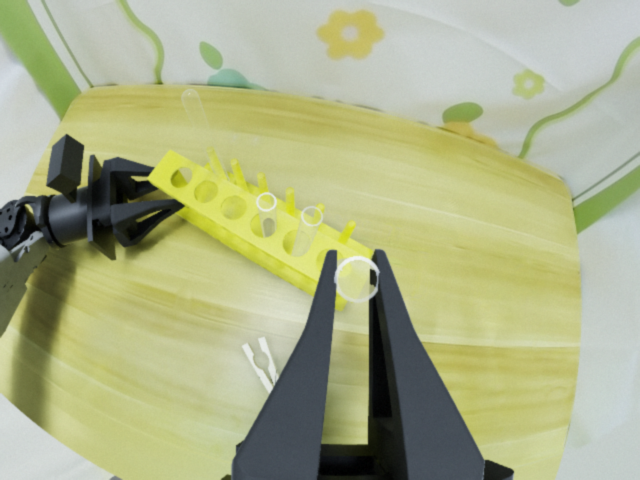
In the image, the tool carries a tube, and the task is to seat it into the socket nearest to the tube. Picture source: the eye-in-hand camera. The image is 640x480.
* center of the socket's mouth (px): (330, 262)
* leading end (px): (342, 267)
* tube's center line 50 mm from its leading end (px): (345, 270)
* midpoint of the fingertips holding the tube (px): (354, 255)
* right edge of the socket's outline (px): (344, 262)
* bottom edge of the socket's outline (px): (330, 276)
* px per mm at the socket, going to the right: 1.2
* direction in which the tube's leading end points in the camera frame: [0.04, 0.07, 1.00]
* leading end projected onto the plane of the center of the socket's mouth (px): (340, 270)
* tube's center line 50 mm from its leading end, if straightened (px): (355, 251)
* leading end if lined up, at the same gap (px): (331, 259)
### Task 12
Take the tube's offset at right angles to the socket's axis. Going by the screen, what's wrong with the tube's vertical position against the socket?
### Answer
It's low
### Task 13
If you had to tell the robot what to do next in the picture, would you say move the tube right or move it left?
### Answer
I'd say move it left.
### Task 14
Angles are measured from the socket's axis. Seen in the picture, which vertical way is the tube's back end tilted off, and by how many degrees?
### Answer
Down, 13.1°
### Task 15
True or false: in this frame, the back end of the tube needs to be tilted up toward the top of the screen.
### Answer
True
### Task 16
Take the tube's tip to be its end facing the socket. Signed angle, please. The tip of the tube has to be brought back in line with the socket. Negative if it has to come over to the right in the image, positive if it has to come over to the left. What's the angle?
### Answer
7.2°
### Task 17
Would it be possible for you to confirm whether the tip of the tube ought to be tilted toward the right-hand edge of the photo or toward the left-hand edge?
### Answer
It ought to be tilted toward the left-hand edge.
